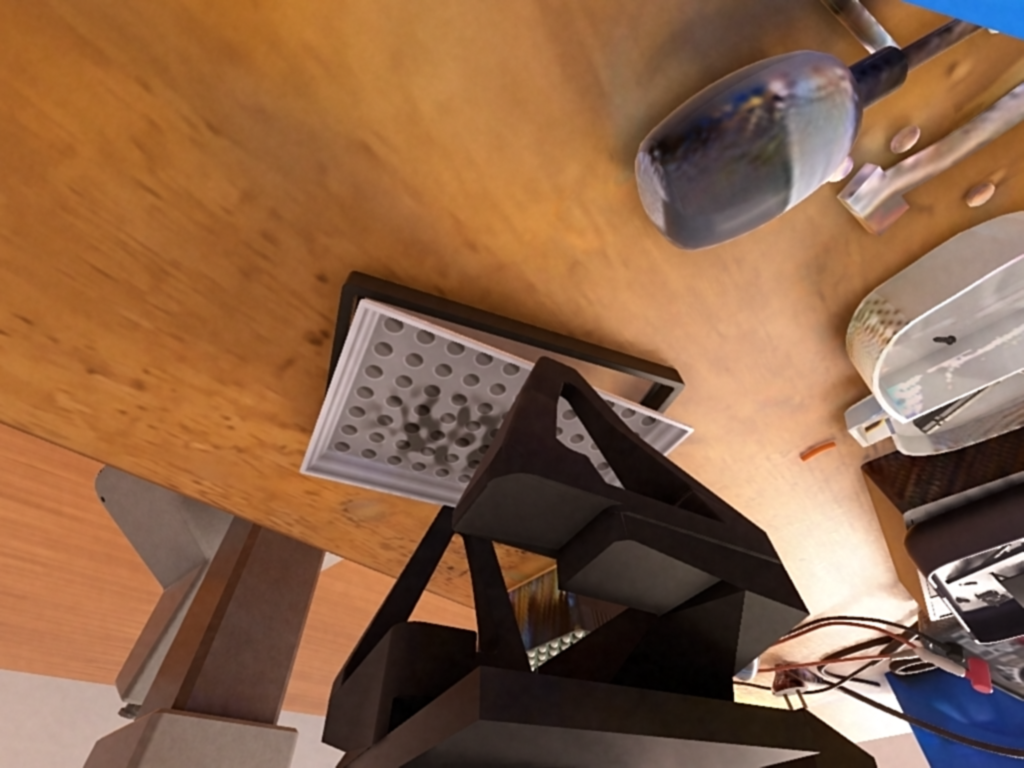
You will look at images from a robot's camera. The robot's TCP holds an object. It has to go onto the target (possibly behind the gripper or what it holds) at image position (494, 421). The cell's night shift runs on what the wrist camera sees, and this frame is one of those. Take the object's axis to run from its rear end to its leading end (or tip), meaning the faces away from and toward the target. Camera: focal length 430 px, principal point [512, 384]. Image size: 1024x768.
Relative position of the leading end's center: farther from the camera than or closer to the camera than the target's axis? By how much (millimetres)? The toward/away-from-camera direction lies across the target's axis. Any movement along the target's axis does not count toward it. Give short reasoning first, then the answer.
Leading end at [496, 431], target at [494, 421]
Gap along the axis ≈ 12.0 mm
Pushed straight on, it lands at [495, 410]
Its miss has a component of 10.9 px closer to the camera
Scale that way ≈ 1.67 px/mm
Offset = 10.9 / 1.67 = 6.5 mm
Answer: 6.5 mm closer

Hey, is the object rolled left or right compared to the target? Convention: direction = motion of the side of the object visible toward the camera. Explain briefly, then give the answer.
Across its leading end, its midline runs from [344, 383] to [614, 467]
Matched to the target, that would run from [340, 397] to [624, 458]
So it's rolled about 7° right
Answer: right

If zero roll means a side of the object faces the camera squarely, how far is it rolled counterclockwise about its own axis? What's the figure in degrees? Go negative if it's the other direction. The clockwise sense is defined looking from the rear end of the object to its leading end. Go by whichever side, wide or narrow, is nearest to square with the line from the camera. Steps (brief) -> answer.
Across its leading end, its midline runs from [344, 383] to [614, 467]
Square to the camera, that would run from [345, 442] to [643, 420]
So it's rolled about 30° clockwise
Answer: -30

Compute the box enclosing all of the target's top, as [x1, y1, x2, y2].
[314, 280, 689, 506]

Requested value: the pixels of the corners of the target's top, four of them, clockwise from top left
[341, 280], [689, 384], [587, 506], [314, 455]

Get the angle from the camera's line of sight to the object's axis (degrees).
47

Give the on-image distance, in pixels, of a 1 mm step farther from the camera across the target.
1.6

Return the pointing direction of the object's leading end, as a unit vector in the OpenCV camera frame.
[-0.08, -0.65, 0.76]

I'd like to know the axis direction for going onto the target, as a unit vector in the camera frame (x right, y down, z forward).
[-0.06, -0.65, 0.76]
